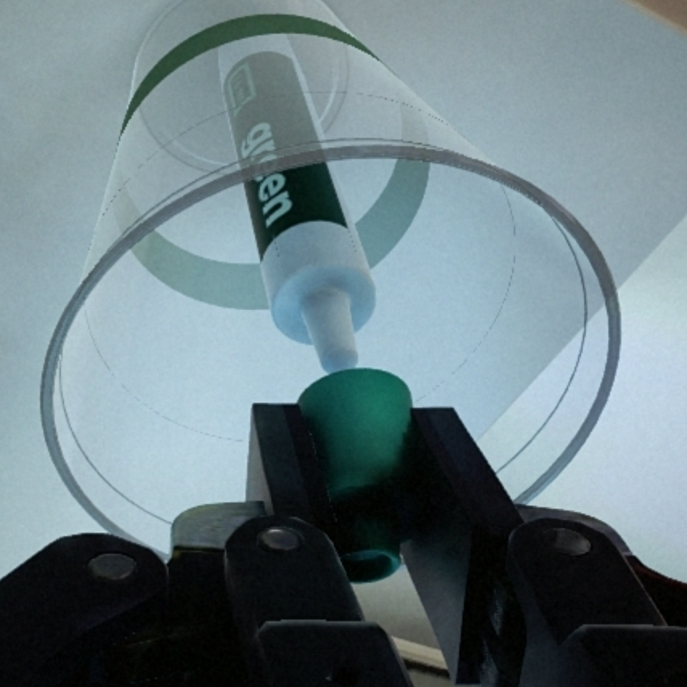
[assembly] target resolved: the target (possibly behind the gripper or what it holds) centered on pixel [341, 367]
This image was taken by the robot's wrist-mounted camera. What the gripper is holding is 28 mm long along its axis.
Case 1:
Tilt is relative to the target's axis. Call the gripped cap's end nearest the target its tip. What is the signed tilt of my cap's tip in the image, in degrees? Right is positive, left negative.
10°
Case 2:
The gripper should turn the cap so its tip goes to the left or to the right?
So the tip goes to the left.
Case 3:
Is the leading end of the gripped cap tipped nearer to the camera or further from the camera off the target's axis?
nearer
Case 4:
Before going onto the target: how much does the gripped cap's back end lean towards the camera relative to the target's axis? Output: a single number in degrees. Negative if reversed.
-9
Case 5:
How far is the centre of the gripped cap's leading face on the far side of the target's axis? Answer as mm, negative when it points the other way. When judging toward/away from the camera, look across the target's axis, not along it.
-1.6
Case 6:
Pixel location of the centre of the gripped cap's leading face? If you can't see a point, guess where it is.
x=351, y=400
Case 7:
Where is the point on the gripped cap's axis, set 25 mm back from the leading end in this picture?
x=361, y=550
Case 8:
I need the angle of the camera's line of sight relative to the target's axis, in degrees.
43 degrees
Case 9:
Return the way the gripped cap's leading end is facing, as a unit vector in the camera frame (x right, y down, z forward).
[0.04, -0.77, 0.63]
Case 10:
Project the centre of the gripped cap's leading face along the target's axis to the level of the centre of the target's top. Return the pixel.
x=339, y=360
